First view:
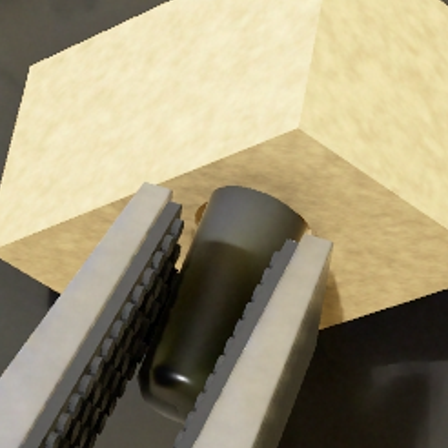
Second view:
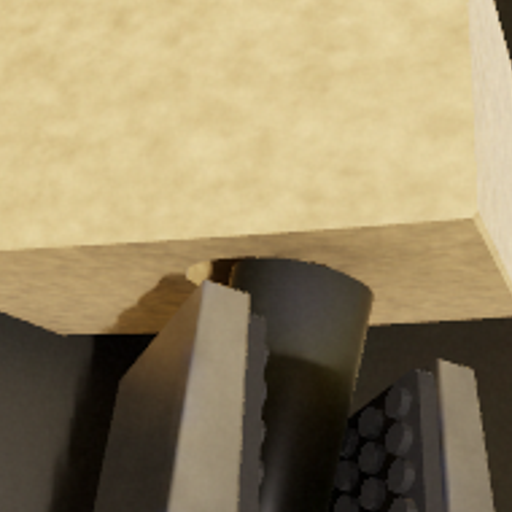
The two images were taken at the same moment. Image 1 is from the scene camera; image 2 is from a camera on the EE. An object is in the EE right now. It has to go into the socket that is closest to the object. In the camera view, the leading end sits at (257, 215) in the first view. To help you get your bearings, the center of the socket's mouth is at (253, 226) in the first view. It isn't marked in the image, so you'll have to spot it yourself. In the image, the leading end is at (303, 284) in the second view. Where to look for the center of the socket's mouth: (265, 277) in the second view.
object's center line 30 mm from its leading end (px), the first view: (185, 386)
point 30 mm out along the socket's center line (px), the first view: (219, 401)
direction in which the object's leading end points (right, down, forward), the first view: [0.36, -0.80, 0.47]
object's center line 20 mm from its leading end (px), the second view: (264, 467)
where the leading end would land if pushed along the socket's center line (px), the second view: (303, 264)
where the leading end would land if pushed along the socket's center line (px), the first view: (259, 203)
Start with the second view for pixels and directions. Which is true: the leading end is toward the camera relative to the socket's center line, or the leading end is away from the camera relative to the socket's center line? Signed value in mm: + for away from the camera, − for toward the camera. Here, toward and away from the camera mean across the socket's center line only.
-6.3
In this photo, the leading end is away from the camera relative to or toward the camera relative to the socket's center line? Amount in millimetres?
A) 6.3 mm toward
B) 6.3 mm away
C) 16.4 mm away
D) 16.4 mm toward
A
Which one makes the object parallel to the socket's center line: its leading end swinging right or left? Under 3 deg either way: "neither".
left
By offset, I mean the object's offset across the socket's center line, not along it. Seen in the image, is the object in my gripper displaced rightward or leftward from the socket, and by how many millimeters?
Rightward, 4.2 mm
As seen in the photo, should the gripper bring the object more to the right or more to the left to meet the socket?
It should bring it more to the left.
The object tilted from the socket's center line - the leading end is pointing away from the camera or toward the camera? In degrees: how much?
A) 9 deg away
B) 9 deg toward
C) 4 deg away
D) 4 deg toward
C
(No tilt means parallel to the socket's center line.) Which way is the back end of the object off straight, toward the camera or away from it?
Toward the camera, by 4°.
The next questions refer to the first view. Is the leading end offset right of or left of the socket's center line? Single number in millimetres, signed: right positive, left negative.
0.3
